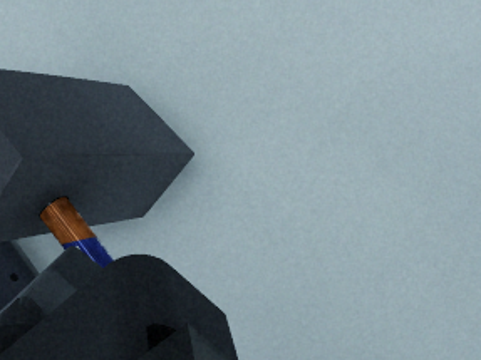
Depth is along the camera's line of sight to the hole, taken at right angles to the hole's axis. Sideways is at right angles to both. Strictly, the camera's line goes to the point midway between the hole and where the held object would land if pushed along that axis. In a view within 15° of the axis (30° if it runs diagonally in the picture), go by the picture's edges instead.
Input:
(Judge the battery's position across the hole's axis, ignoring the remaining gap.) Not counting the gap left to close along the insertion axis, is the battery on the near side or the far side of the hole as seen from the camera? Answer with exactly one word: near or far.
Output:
near
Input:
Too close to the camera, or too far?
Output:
Too close.
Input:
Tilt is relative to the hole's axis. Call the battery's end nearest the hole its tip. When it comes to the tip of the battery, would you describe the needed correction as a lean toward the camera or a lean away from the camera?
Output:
Away
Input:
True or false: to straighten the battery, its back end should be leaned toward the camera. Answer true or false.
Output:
true
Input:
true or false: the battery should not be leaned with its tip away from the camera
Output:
false
